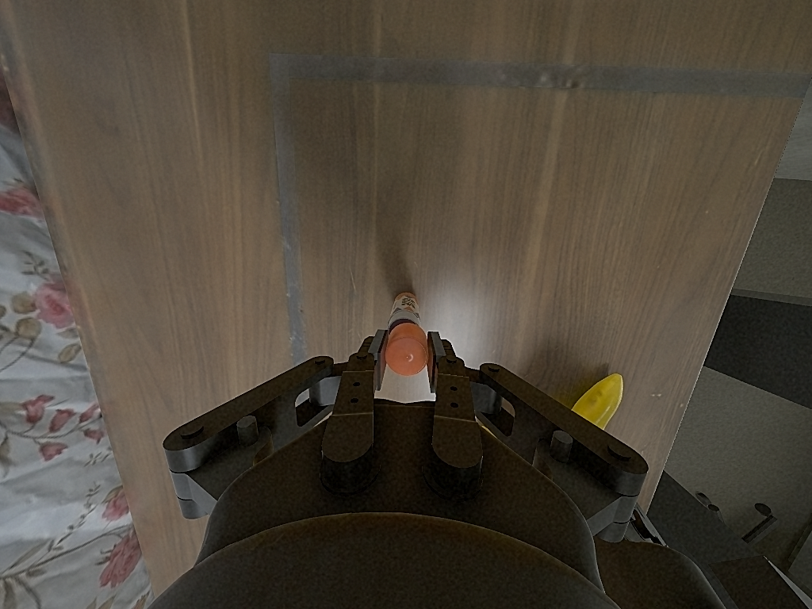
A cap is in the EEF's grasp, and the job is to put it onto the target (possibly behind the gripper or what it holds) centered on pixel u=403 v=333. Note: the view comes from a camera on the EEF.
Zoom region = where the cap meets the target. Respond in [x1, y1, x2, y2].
[370, 280, 470, 380]
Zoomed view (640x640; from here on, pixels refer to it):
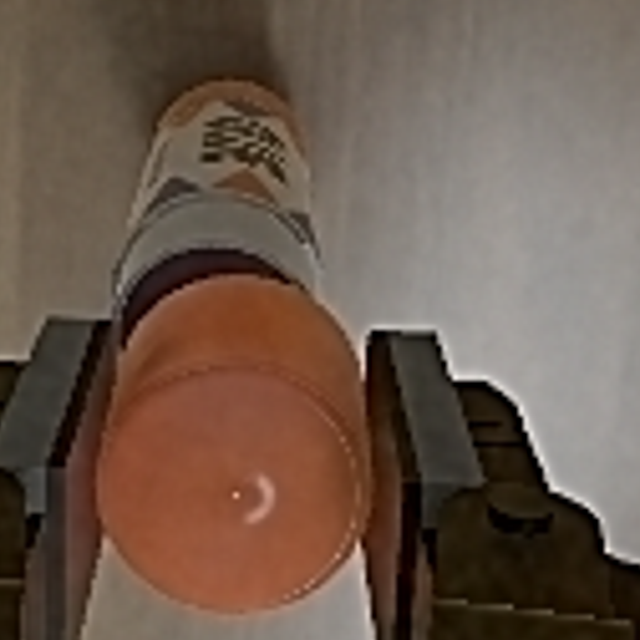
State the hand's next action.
Move the cap 3.2 mm left and 2.0 mm to the near side. Then guide it straight on.
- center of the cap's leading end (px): (239, 393)
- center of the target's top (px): (214, 342)
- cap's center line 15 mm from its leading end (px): (236, 450)
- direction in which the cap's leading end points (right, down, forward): [0.03, -0.23, 0.97]
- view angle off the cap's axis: 22°
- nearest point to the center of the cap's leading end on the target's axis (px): (211, 374)
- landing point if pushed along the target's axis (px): (240, 359)
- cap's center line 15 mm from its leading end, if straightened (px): (238, 450)
